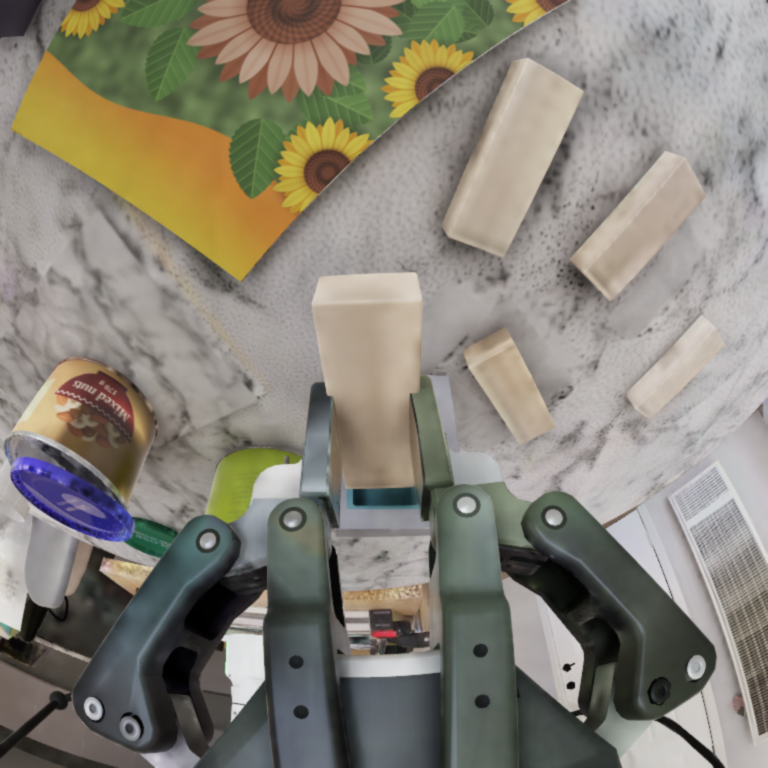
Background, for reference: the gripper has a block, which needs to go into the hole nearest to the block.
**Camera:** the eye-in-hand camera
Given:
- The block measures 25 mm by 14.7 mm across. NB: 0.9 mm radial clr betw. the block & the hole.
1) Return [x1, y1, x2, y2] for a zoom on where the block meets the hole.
[230, 250, 570, 590]
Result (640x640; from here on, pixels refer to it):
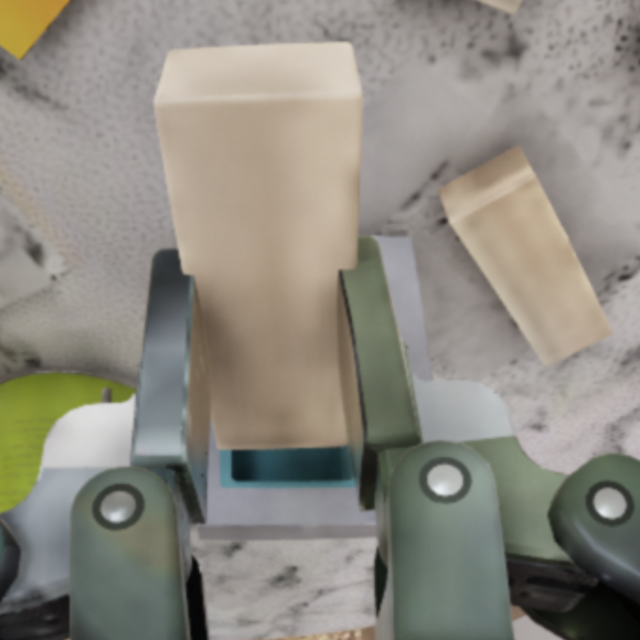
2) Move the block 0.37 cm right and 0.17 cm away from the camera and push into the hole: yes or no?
No. Tilt the block's back end 11 degrees right and 12 degrees toward the camera, pivoting on its leading end. Then make that move, and slide it straight in.
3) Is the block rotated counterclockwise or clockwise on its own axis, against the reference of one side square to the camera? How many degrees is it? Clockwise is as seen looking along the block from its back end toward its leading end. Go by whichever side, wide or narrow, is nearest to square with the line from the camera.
Clockwise, 3 degrees
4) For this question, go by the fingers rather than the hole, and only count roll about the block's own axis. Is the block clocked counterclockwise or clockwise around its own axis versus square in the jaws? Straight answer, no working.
Clockwise
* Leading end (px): (282, 419)
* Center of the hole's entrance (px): (292, 445)
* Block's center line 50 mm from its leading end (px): (268, 223)
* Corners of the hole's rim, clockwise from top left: (231, 410), (348, 411), (353, 480), (231, 481)
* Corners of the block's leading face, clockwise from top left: (220, 391), (343, 387), (347, 448), (217, 451)
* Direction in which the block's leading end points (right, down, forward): [0.03, 0.74, 0.67]
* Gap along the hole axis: 1.84 cm
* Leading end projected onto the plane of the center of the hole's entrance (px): (274, 447)
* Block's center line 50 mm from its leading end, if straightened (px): (317, 291)
